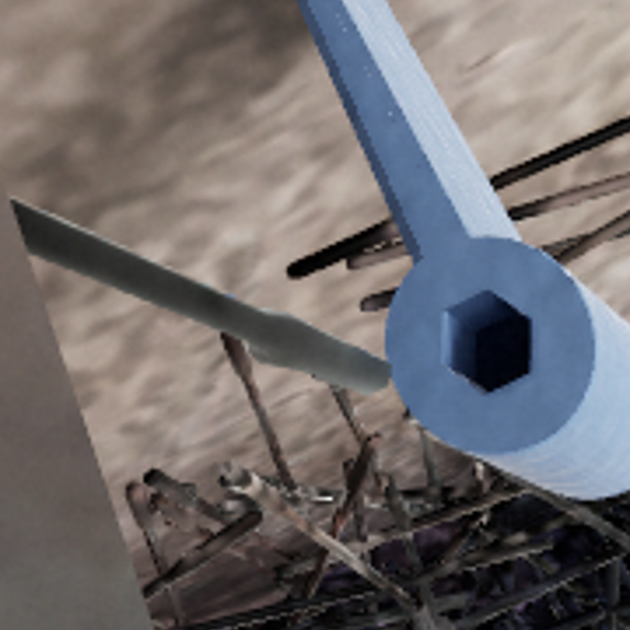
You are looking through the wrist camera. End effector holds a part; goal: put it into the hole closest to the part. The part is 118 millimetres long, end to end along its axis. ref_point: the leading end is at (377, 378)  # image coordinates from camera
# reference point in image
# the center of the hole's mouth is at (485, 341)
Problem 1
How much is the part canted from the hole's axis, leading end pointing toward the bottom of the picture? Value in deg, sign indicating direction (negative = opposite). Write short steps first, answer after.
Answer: Leading end at (377, 378)
50 mm back along its center line: (95, 255)
If it were straight, that would be at (98, 237)
The difference has a component of 16.7 px toward the bottom of the picture
At about 15.75 px/mm, that's 16.7 / 15.75 = 1.1 mm
Its tail end leans asin(1.1 / 50) = 1° that way, so its leading end points toward the top of the picture
Final answer: -1
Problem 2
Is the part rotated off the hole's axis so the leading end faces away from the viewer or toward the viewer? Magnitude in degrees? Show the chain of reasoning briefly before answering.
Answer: If it were straight, the part would be seen about 22° from end-on
It's seen about 22° from end-on
Its tail end leans 22 - 22 = 0°
Final answer: 0°
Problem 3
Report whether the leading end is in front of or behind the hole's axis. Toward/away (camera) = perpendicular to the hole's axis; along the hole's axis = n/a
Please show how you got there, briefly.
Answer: Leading end at (377, 378), hole at (485, 341)
Gap along the axis ≈ 13.8 mm
Pushed straight in, it lands at (429, 404)
Its miss has a component of 23.3 px away from the viewer
Scale that way ≈ 10.7 px/mm
Offset = 23.3 / 10.7 = 2.2 mm
Final answer: Behind
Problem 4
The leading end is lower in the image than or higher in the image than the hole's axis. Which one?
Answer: Lower
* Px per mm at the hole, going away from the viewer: 10.8
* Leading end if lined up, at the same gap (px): (438, 310)
